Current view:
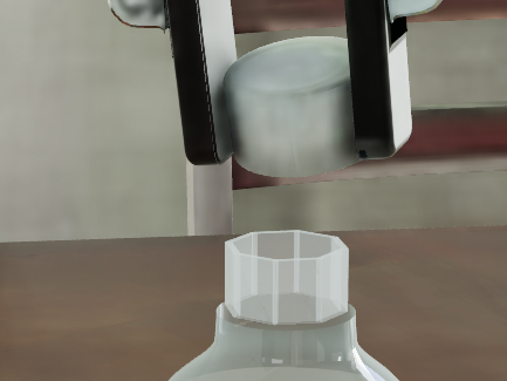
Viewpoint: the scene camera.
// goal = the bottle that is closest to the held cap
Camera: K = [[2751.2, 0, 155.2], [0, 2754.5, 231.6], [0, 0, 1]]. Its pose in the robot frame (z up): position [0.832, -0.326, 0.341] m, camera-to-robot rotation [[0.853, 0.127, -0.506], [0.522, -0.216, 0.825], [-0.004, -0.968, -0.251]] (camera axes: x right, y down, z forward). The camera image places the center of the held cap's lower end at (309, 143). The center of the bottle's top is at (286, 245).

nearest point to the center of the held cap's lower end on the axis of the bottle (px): (287, 140)
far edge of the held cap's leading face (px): (307, 111)

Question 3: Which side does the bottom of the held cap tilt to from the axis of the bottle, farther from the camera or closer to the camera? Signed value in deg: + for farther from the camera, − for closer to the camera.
12

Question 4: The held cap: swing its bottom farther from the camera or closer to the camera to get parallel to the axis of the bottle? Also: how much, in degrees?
12 degrees closer
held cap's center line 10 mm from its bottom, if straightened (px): (310, 92)

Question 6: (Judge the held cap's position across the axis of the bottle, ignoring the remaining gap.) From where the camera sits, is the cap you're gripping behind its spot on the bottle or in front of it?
In front

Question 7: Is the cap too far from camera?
No

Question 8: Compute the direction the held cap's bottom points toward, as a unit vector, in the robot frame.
[0.04, 0.26, -0.97]
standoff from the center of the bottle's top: 21.2 mm

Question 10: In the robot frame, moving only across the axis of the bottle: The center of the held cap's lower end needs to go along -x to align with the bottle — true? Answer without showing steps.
yes

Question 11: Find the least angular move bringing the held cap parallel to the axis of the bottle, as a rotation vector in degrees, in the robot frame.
[-15, 2, 0]
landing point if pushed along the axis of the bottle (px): (308, 249)
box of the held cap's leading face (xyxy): [234, 110, 385, 178]

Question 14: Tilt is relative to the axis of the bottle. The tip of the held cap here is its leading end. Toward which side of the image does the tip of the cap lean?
Right
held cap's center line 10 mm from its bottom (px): (302, 96)
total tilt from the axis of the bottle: 15 degrees
